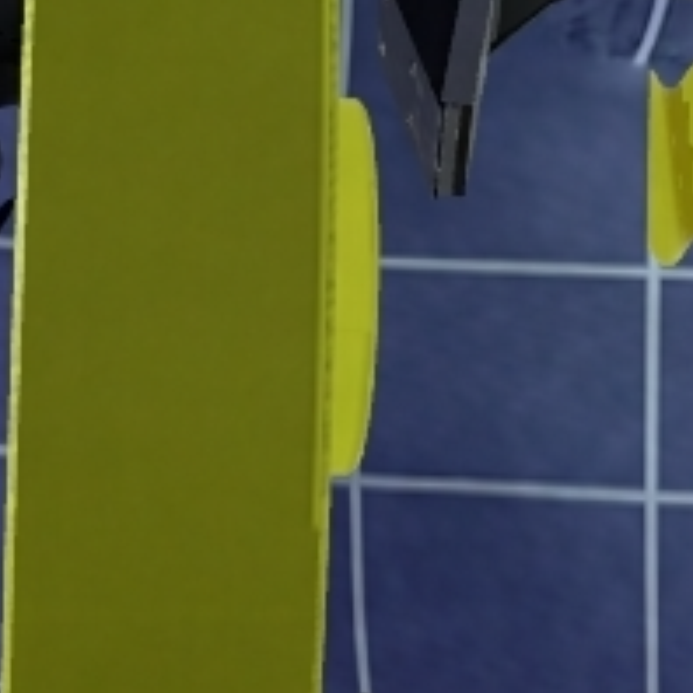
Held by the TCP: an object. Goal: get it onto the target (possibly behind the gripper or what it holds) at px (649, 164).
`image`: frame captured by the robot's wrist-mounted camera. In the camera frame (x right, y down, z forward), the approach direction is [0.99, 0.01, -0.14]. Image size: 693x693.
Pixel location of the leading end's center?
[355, 285]
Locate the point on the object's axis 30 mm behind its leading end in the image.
[81, 279]
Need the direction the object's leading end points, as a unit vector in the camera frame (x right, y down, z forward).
[0.99, 0.03, 0.12]
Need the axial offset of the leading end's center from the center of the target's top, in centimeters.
3.22 cm
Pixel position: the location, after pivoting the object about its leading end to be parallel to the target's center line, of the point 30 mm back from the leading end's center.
[91, 278]
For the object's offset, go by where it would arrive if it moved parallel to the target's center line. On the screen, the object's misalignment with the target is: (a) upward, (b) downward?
(b) downward
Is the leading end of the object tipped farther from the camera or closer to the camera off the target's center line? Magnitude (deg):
farther, 15.0°
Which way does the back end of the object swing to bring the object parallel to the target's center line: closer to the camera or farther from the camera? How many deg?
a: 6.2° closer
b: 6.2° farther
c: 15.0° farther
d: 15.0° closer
c
